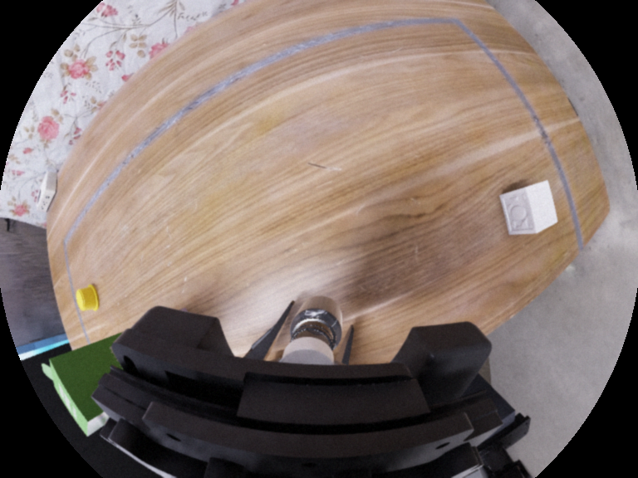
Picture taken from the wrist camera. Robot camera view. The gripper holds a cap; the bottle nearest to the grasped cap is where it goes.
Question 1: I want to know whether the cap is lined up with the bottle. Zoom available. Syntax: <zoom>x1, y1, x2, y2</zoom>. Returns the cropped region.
<zoom>250, 310, 350, 410</zoom>
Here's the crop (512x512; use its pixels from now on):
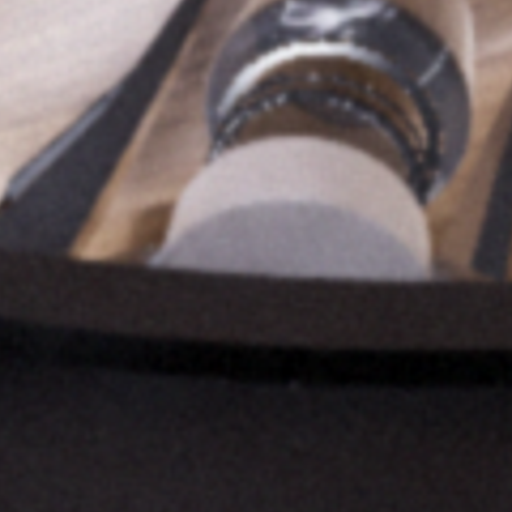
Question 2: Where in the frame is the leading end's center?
[299, 248]
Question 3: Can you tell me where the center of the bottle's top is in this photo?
[313, 191]
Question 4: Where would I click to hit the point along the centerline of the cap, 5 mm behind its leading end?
[297, 265]
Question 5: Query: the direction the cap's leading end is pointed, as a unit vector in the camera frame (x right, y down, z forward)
[0.01, 0.00, 1.00]
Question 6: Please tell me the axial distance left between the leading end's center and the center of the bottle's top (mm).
7.4 mm
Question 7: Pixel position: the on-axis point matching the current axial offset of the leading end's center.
[306, 213]
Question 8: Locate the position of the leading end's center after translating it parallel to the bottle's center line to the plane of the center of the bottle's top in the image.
[306, 224]
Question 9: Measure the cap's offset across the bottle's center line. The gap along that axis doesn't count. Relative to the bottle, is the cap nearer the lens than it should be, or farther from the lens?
Farther
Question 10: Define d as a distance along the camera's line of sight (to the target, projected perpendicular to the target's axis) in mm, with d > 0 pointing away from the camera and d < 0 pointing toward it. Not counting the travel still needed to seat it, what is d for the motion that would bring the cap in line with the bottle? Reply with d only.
-6.0
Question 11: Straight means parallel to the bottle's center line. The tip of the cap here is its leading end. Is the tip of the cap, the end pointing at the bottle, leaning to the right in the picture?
No
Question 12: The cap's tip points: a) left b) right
a
